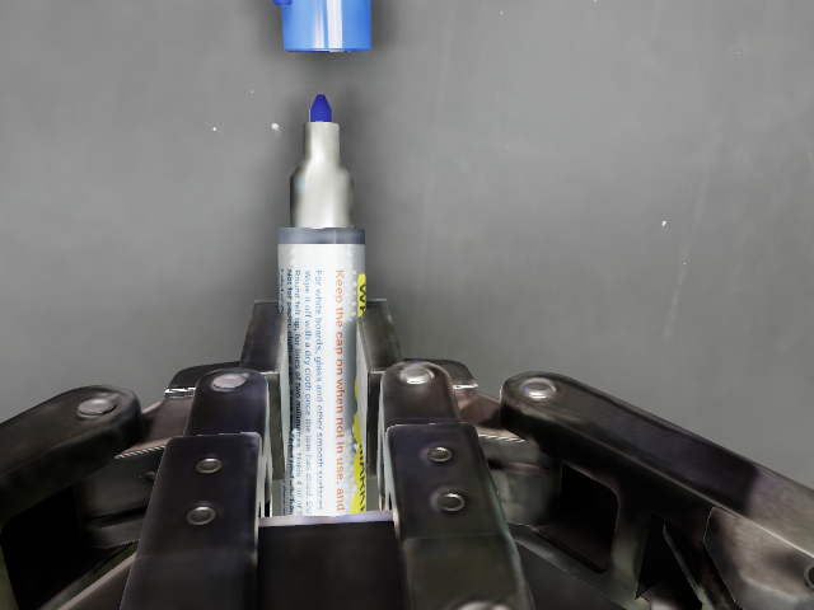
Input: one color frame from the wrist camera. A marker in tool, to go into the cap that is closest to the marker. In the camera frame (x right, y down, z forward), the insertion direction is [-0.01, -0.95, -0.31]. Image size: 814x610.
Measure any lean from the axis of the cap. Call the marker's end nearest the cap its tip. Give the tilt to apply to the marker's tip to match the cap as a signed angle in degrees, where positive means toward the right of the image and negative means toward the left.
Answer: -2°
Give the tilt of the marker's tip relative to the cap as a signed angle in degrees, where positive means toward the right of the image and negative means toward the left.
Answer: +2°
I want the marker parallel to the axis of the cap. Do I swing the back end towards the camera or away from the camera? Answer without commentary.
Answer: Away
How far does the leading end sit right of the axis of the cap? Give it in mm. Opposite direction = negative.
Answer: -2
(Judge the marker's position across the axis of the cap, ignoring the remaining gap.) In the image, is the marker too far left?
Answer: Yes
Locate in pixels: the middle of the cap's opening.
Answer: [327, 50]
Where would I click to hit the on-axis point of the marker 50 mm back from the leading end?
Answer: [322, 337]
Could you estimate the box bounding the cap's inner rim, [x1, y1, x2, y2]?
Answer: [295, 50, 360, 51]
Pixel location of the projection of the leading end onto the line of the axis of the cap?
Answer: [329, 93]
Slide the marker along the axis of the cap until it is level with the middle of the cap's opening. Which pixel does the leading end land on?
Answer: [319, 50]
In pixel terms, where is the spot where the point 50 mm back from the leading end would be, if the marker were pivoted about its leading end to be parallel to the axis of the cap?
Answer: [330, 324]
